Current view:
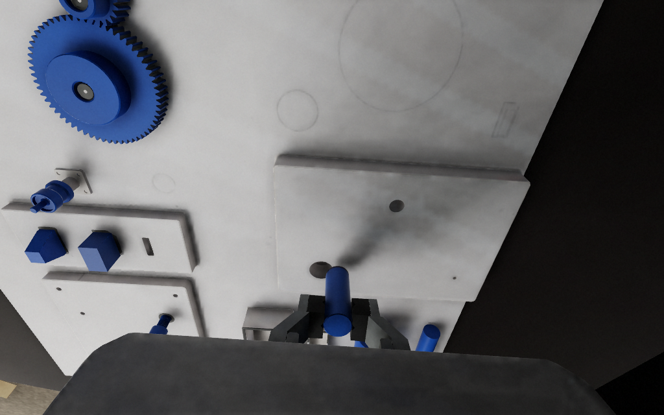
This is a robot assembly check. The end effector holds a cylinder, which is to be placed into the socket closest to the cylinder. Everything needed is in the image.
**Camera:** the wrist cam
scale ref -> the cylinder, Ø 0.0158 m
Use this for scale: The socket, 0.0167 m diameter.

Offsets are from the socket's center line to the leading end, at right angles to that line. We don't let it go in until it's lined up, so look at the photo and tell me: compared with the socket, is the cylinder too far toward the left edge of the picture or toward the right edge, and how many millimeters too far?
Toward the right edge, 11.3 mm
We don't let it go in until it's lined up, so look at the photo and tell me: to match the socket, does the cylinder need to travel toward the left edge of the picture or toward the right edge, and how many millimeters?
Toward the left edge, 11.3 mm
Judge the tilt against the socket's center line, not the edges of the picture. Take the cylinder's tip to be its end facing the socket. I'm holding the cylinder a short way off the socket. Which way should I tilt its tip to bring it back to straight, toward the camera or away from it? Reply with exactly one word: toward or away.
toward
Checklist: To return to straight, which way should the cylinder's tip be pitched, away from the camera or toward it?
The tip should be pitched 13° toward the camera.
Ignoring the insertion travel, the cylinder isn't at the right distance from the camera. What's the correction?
Move it farther from the camera.
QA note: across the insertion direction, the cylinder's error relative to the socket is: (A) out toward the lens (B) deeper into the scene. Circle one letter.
A
